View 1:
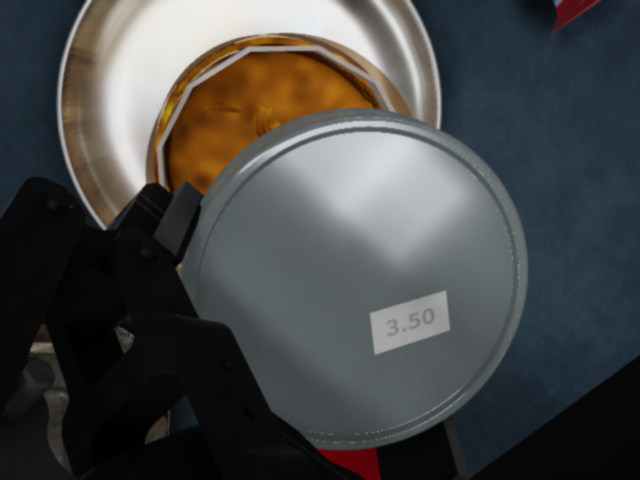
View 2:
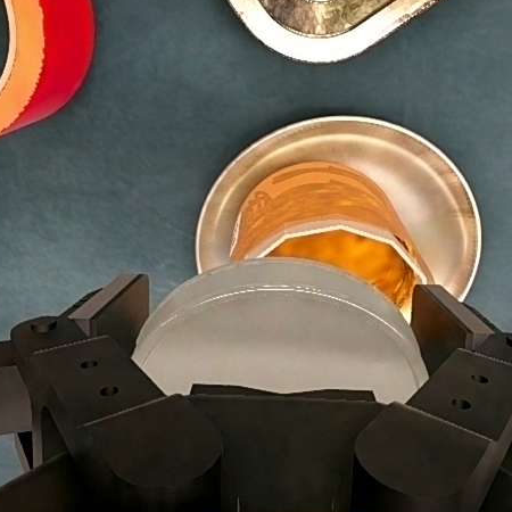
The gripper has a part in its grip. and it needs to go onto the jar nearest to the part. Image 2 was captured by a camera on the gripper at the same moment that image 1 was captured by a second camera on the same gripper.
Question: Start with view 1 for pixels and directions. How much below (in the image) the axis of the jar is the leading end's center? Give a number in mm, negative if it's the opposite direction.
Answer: 18.3
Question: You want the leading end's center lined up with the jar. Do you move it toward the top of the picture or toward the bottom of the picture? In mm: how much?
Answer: 18.3 mm up
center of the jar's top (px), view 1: (287, 177)
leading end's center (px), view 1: (351, 276)
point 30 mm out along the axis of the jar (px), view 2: (338, 374)
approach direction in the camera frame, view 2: [0.01, -0.37, 0.93]
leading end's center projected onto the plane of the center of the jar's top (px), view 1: (322, 234)
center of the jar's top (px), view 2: (329, 317)
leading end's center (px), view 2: (276, 381)
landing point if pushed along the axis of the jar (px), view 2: (277, 301)
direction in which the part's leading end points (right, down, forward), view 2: [0.01, -0.38, 0.93]
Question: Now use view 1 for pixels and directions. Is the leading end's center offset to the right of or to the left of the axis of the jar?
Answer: right
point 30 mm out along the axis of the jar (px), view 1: (303, 199)
